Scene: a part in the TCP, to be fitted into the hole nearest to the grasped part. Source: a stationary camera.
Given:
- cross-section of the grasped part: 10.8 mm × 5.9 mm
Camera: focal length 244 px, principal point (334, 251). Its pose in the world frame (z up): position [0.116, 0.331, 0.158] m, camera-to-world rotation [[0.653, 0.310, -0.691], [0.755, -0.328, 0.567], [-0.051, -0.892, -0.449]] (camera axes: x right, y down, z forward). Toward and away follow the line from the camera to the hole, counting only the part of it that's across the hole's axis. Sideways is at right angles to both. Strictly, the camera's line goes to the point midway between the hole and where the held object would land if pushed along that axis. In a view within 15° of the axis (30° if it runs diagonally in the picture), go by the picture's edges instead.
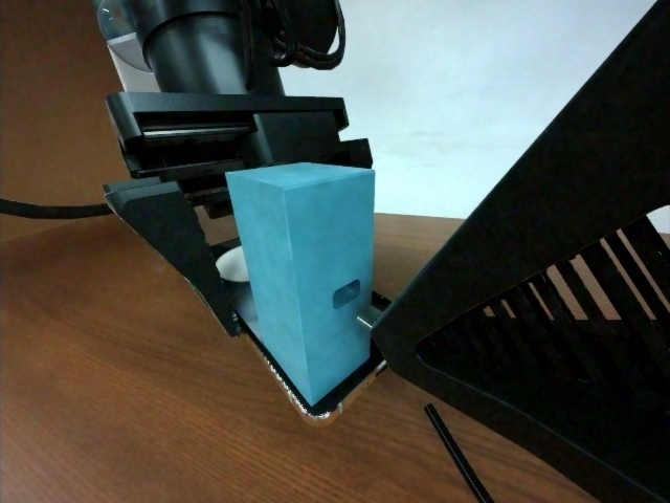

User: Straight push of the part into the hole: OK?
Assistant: Not yet. Swing the part's rear end 9° towards the camera, pivoting on its leading end. Shift the part 2.2 mm up in the image and 5.2 mm towards the camera. Then slide it straight in.

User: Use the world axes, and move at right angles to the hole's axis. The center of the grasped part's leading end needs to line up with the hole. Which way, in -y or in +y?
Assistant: -y

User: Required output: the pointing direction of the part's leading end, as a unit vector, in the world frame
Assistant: [-0.99, -0.11, 0.12]

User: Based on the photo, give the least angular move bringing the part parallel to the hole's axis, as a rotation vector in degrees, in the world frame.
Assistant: [0, -7, -6]

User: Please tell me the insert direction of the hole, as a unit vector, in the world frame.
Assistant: [-1.00, 0.00, 0.00]

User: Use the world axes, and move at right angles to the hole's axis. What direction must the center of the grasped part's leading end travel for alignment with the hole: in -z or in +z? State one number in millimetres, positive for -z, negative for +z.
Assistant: -5.4
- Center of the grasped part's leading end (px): (363, 312)
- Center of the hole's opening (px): (346, 294)
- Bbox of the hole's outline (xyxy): [332, 279, 360, 309]
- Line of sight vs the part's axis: 68°
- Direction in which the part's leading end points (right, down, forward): [-0.73, -0.38, 0.56]
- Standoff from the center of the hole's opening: 5.9 mm
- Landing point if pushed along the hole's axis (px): (351, 304)
